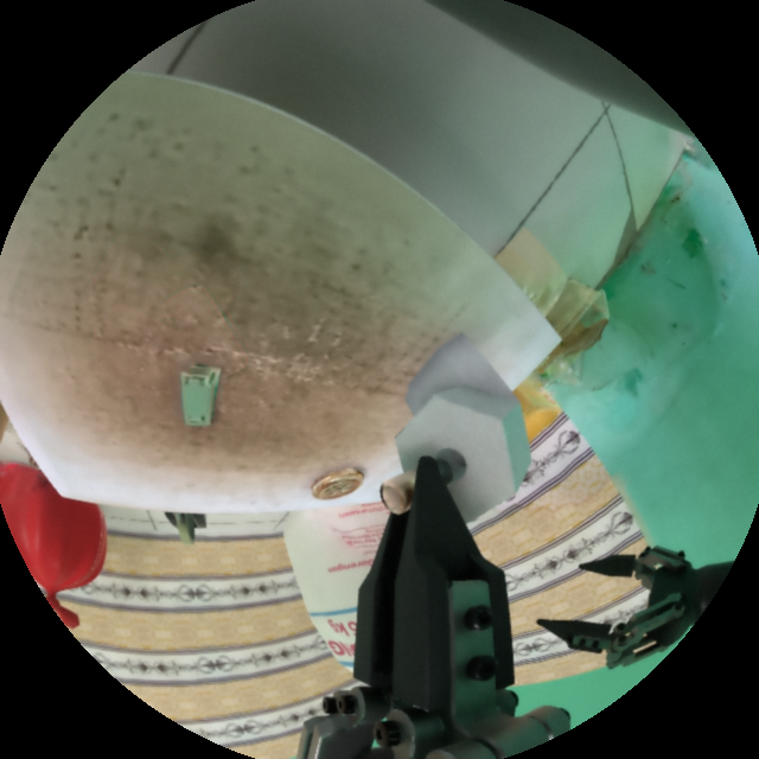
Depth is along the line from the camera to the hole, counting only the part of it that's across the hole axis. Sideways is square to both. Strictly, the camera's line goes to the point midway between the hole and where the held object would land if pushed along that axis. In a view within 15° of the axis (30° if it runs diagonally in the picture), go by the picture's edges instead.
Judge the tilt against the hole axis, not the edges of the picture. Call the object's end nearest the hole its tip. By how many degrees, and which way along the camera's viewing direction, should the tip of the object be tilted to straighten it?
7° away from the camera

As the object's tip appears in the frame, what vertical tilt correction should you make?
Tip tilted up

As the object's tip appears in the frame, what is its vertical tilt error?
Tip tilted down
